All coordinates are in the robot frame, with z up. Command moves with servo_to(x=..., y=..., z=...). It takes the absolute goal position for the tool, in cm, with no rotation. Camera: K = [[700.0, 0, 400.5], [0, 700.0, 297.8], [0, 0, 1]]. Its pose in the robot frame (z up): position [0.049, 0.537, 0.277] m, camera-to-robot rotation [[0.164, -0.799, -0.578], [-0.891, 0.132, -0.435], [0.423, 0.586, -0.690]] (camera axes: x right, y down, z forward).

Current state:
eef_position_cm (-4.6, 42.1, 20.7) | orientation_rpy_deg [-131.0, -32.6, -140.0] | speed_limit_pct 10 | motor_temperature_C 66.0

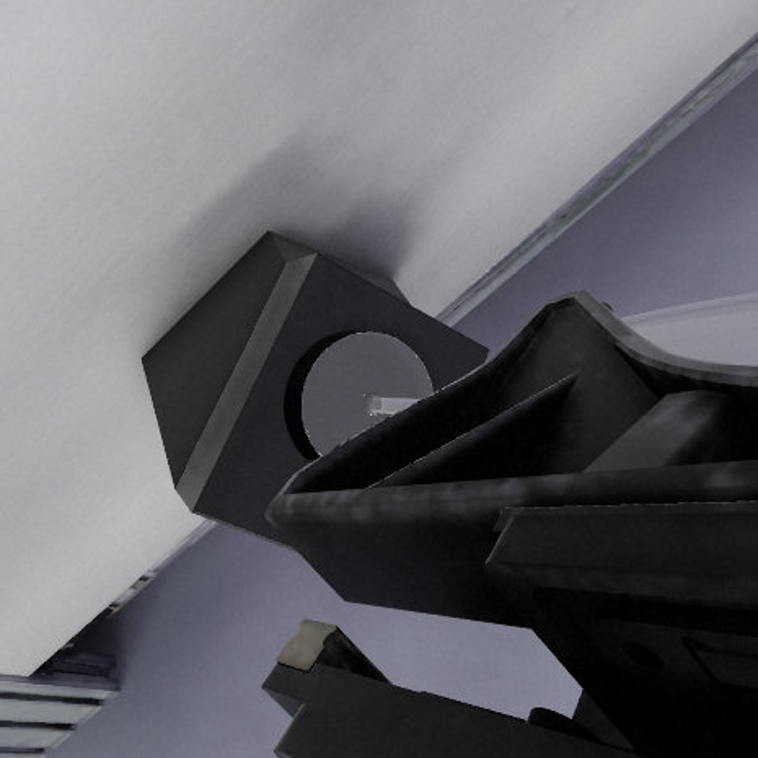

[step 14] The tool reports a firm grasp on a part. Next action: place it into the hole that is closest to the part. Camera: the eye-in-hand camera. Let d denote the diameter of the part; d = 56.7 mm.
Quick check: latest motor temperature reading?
66.0 C
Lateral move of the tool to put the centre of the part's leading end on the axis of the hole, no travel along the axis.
servo_to(x=-4.5, y=42.6, z=20.6)
